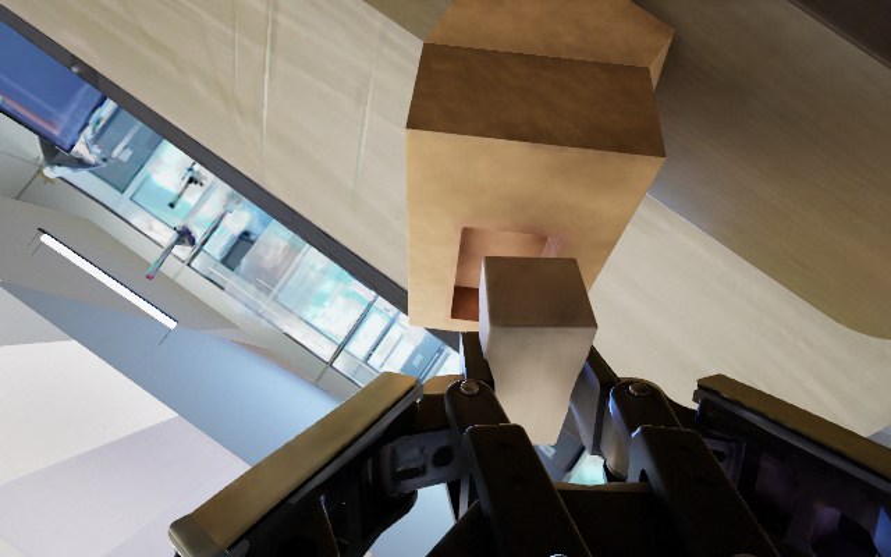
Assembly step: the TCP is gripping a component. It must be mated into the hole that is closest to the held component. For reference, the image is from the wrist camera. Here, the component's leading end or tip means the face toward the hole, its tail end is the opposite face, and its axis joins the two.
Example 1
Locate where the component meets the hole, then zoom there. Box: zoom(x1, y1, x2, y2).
zoom(420, 70, 740, 390)
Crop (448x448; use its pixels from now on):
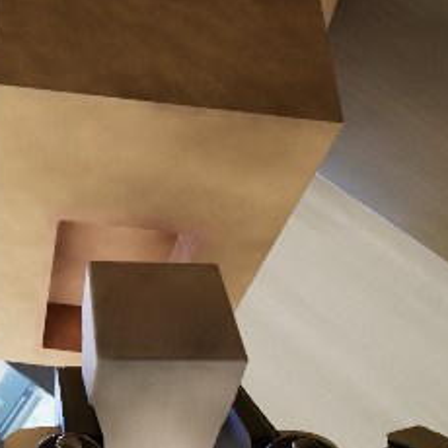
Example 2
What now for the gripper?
Tilt the component's tail end 8 deg left and 15 deg to the far side, pivoting on its leading end. Shift the component 7.0 mm left and 9.3 mm to the far side. Then guide it straight in.
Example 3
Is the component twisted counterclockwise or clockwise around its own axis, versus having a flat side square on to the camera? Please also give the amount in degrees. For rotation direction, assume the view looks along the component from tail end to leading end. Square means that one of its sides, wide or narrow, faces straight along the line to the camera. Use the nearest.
clockwise, 14 deg
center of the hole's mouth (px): (109, 300)
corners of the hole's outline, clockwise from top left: (58, 219), (201, 235), (148, 360), (41, 348)
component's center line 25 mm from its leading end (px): (147, 438)
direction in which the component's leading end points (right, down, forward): [-0.01, -0.67, 0.74]
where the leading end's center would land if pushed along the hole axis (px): (136, 282)
